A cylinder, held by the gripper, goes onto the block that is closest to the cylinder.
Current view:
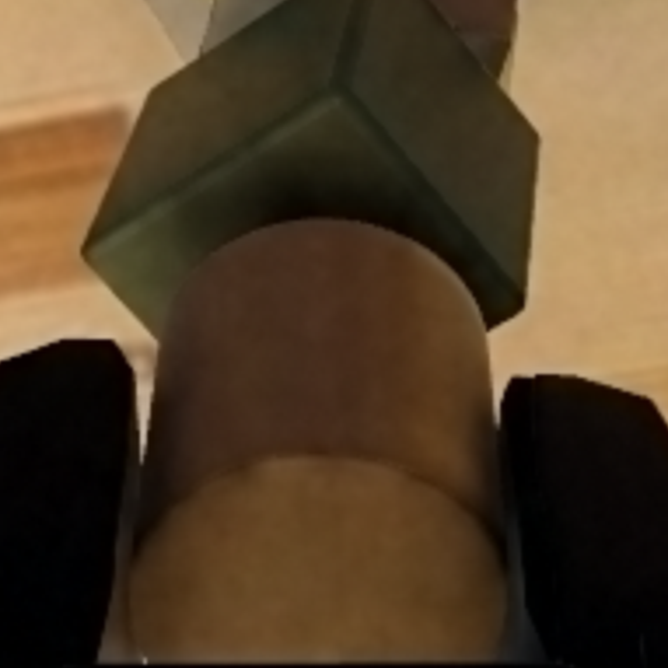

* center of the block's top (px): [299, 284]
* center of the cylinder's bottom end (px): [323, 355]
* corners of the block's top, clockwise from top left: [70, 255], [339, 84], [532, 313], [263, 466]
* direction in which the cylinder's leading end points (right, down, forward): [-0.01, -0.45, 0.89]
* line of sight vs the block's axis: 35 degrees
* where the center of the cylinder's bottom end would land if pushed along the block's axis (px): [334, 308]
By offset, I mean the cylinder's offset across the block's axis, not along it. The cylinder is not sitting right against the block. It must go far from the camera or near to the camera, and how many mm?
Near to the camera, by 2 mm.
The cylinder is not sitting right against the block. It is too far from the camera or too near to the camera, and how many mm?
Too far from the camera, by 2 mm.
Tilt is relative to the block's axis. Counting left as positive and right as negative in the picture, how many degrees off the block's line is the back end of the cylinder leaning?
-7°
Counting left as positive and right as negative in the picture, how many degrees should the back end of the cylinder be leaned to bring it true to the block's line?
7°
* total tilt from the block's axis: 7 degrees
